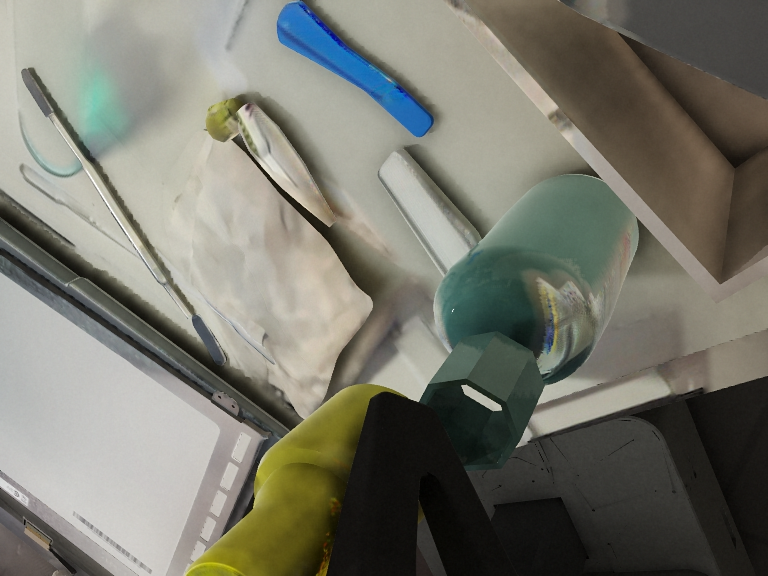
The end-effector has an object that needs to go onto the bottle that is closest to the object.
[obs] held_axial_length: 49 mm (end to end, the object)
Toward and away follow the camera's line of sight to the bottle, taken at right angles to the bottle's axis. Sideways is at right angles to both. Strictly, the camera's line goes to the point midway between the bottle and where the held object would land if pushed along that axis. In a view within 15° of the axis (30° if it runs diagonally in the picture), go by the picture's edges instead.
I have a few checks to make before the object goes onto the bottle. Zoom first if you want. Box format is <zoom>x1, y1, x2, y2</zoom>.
<zoom>190, 166, 600, 576</zoom>
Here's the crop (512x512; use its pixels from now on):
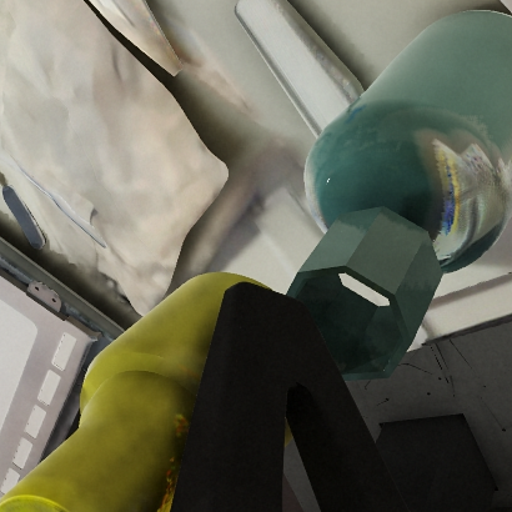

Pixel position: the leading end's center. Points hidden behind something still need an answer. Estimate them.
[244, 350]

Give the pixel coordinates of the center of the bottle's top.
[343, 325]

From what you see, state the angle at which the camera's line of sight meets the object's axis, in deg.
42.0 degrees

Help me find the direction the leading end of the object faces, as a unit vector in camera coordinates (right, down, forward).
[0.48, -0.29, 0.83]

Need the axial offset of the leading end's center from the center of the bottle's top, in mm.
12.9 mm

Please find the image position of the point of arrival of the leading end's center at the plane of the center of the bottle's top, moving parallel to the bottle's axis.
[275, 307]

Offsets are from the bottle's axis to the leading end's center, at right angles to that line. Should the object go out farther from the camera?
No

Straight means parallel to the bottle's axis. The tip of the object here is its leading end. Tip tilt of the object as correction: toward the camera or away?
As correction, the tip should be tilted 3.2° toward the camera.

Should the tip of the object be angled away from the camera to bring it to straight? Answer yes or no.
no

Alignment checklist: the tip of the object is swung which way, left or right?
right

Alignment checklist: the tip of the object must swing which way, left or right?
left
